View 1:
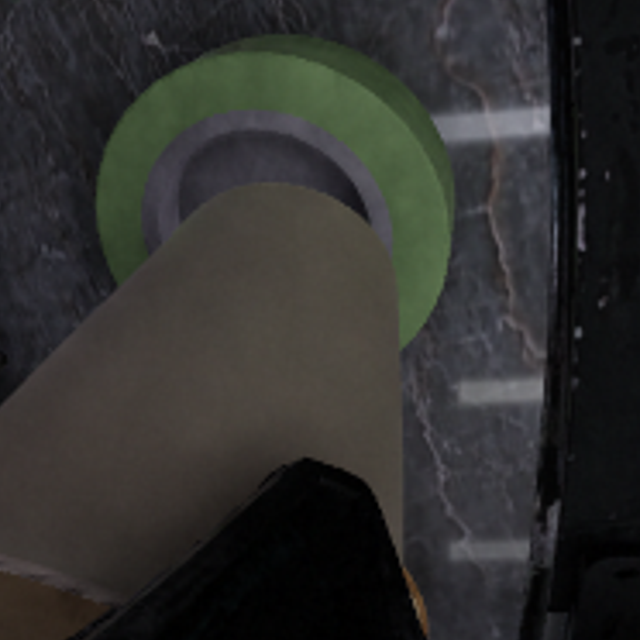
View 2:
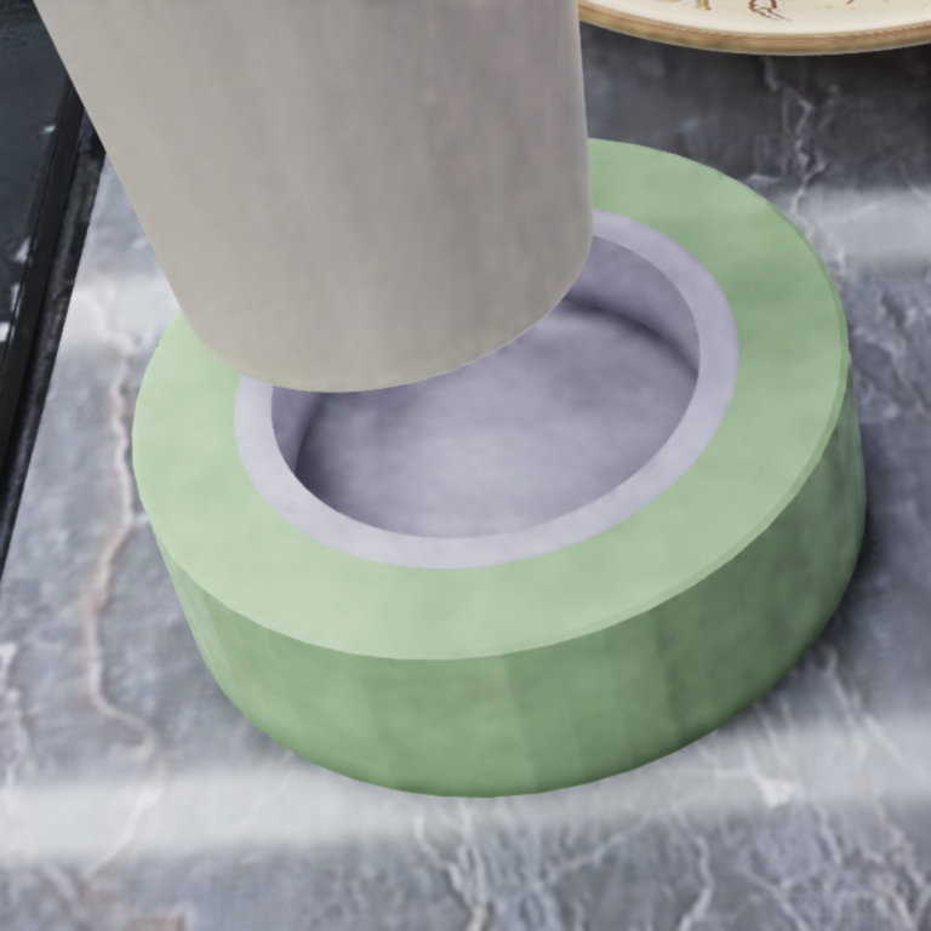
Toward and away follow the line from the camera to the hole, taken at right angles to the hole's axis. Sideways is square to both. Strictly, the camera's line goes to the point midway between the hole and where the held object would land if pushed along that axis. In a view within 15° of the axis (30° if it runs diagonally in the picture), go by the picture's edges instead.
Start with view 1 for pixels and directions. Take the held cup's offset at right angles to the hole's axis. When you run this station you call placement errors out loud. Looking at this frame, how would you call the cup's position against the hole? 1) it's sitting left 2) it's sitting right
2

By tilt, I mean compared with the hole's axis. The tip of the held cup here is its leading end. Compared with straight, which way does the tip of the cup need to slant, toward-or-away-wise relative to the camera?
Away from the camera

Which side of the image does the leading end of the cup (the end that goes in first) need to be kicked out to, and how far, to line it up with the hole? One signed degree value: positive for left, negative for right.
-5.1°

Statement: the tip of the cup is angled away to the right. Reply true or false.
false
